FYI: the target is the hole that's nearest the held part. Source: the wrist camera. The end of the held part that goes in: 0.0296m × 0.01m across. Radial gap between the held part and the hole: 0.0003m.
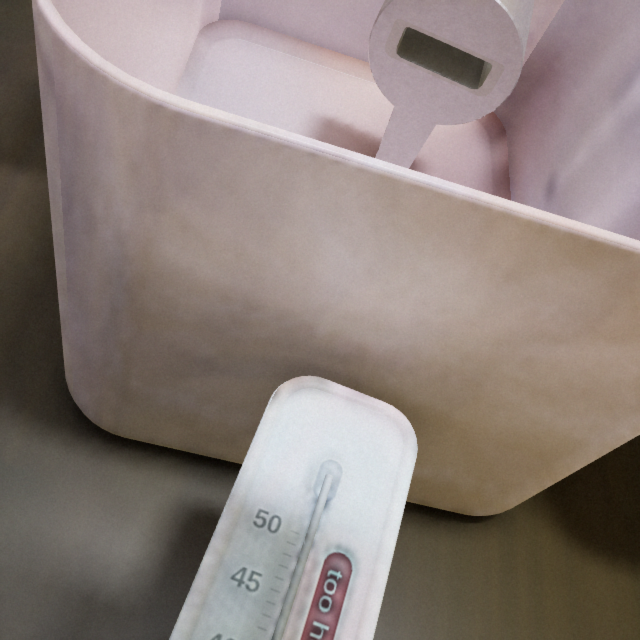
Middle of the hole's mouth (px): x=442, y=59
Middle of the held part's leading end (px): x=350, y=400
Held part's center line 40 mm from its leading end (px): x=285, y=597
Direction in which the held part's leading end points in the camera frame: [0.29, -0.73, 0.62]
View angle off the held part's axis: 57°
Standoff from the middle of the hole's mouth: 132.8 mm
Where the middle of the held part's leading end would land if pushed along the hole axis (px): x=456, y=56

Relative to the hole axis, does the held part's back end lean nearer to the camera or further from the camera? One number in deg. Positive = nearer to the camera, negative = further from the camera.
+1

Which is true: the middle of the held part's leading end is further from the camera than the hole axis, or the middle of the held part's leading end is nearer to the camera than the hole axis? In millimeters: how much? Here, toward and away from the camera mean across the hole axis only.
Nearer, 2.3 mm

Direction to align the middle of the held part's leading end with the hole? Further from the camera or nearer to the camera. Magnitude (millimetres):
Further, 2.3 mm

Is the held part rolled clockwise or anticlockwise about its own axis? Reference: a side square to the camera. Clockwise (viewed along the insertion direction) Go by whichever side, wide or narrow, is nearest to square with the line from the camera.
Clockwise

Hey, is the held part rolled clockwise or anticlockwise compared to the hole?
Anticlockwise

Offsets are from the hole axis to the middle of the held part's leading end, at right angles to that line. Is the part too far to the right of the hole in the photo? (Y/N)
Y
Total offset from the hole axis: 4.4 mm
